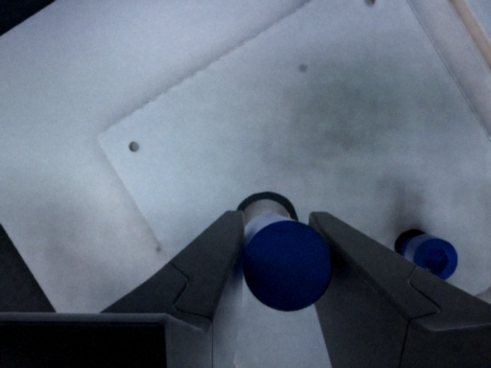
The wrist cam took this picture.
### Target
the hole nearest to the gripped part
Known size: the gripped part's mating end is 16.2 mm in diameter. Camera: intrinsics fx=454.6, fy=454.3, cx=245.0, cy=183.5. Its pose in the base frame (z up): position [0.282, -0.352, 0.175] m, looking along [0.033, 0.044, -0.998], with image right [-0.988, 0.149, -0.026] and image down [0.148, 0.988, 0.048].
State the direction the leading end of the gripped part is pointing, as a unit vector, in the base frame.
[0.05, 0.08, -1.00]

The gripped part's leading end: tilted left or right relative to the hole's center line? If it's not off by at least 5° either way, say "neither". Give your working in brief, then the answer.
Leading end at (269, 241)
30 mm back along its center line: (278, 252)
If it were straight, that would be at (273, 264)
The difference has a component of 5.0 px right
At about 4.52 px/mm, that's 5.0 / 4.52 = 1.1 mm
Its rear end leans asin(1.1 / 30) = 2° that way, so its leading end points left
So: neither

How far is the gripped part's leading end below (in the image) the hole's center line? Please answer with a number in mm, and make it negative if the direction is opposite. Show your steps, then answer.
Leading end at (269, 241), hole at (265, 225)
Gap along the axis ≈ 20.0 mm
Pushed straight in, it lands at (267, 230)
Its miss has a component of 5.4 px toward the bottom of the picture
Scale that way ≈ 3.0 px/mm
Offset = 5.4 / 3.0 = 1.8 mm
So: 1.8

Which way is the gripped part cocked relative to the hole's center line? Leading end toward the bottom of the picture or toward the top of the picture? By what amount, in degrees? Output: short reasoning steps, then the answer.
Leading end at (269, 241)
30 mm back along its center line: (278, 252)
If it were straight, that would be at (273, 264)
The difference has a component of 11.9 px toward the top of the picture
At about 4.47 px/mm, that's 11.9 / 4.47 = 2.7 mm
Its rear end leans asin(2.7 / 30) = 5° that way, so its leading end points toward the bottom of the picture
So: 5° down
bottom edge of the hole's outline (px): (265, 251)
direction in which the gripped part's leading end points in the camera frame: [-0.01, 0.04, 1.00]
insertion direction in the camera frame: [0.03, -0.05, 1.00]
